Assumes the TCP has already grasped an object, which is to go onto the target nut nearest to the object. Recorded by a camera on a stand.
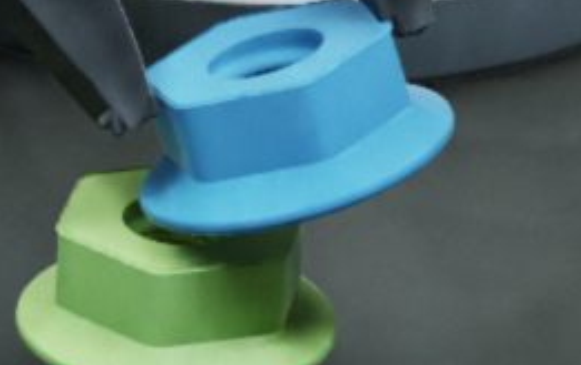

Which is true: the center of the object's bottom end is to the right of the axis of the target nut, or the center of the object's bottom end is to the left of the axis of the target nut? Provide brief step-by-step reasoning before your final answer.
Bottom at [298, 165], target nut at [181, 215]
Gap along the axis ≈ 6.6 mm
Pushed straight on, it lands at [295, 222]
Its miss has a component of 113.6 px right
Scale that way ≈ 9.47 px/mm
Offset = 113.6 / 9.47 = 12.0 mm
Final answer: Right
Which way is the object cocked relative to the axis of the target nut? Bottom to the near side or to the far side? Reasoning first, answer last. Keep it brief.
If it were straight, the object would be seen about 65° from end-on
It's seen about 70° from end-on
Its tail end leans 70 - 65 = 5° to the far side, so its bottom points to the near side
Final answer: Near side
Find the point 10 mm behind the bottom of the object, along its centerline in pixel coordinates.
[273, 79]
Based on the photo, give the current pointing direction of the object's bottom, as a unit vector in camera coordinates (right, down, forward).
[0.26, 0.91, 0.32]
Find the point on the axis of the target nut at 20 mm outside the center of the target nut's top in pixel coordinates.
[191, 42]
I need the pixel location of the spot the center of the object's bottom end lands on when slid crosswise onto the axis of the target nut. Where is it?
[184, 158]
